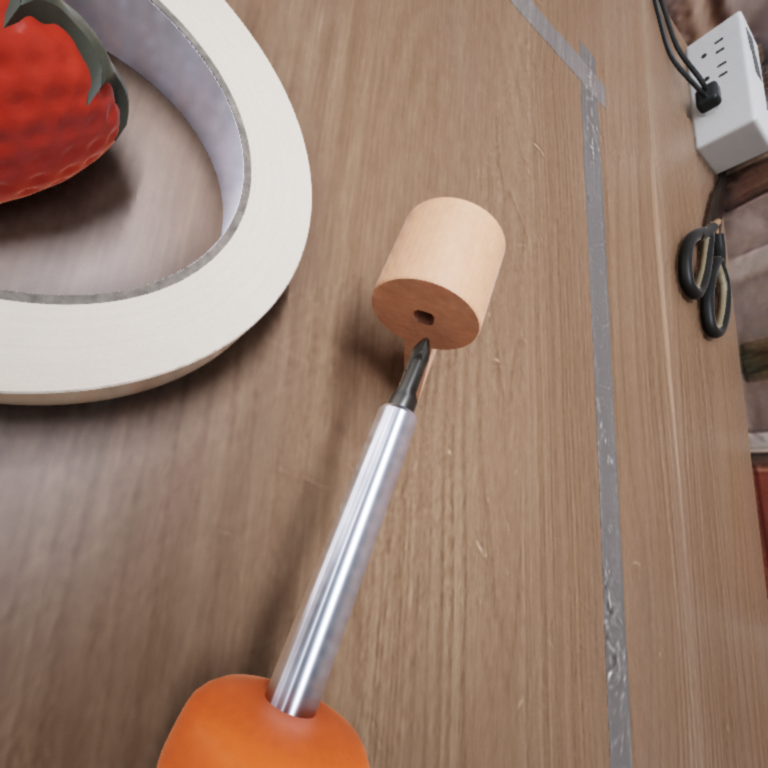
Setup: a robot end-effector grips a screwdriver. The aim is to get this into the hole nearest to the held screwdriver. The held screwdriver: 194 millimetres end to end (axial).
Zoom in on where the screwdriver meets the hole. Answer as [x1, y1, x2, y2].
[340, 260, 530, 450]
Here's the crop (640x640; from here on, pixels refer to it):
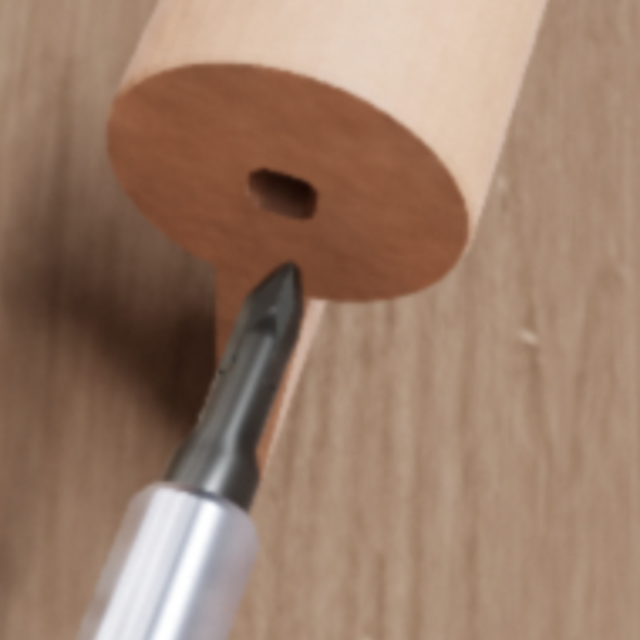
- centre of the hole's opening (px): (281, 195)
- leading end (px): (290, 266)
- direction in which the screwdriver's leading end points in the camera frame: [0.35, -0.84, 0.41]
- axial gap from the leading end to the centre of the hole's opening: 7.1 mm
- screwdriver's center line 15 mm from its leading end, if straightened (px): (219, 459)
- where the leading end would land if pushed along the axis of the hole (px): (321, 183)

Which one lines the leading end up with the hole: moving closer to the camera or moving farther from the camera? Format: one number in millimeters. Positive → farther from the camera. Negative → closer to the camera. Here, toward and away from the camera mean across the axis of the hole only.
3.1

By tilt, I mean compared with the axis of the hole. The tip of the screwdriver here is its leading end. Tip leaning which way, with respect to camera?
Away from the camera.

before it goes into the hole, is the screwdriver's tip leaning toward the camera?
no
